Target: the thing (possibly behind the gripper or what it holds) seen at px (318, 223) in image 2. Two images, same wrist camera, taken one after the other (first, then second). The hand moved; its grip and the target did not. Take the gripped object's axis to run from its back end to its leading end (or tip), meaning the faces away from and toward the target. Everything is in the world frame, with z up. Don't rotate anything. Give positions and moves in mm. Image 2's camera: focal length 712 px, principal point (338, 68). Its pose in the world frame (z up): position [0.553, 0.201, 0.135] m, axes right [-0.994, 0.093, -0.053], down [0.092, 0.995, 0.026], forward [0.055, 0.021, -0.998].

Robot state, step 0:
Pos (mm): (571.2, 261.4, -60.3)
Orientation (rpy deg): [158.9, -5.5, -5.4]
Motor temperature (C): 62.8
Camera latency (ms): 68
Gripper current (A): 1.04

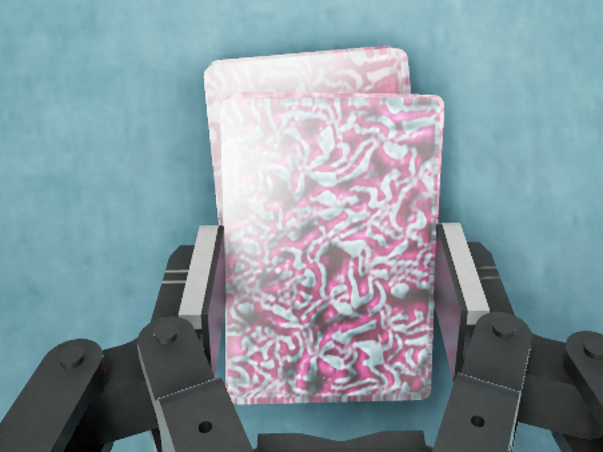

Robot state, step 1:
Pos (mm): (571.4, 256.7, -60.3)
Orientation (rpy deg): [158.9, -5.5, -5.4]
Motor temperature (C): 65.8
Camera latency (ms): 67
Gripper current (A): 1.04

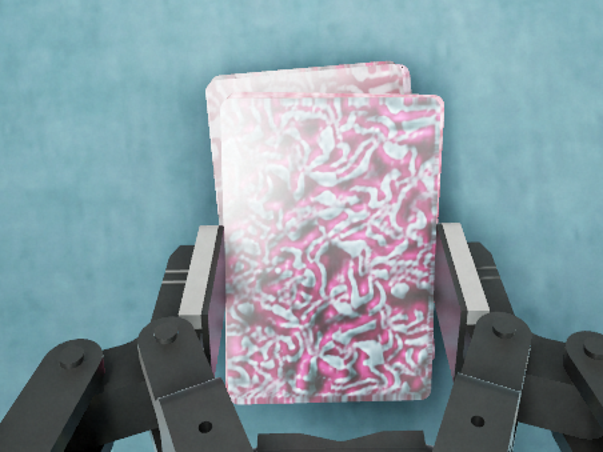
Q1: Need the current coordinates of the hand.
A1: (571.4, 256.7, -60.3)
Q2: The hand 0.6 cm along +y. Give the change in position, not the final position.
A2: (0.0, 6.0, 0.0)
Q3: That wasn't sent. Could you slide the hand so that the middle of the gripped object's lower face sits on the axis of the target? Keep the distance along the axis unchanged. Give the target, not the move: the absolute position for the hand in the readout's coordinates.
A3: (575.4, 252.0, -60.3)
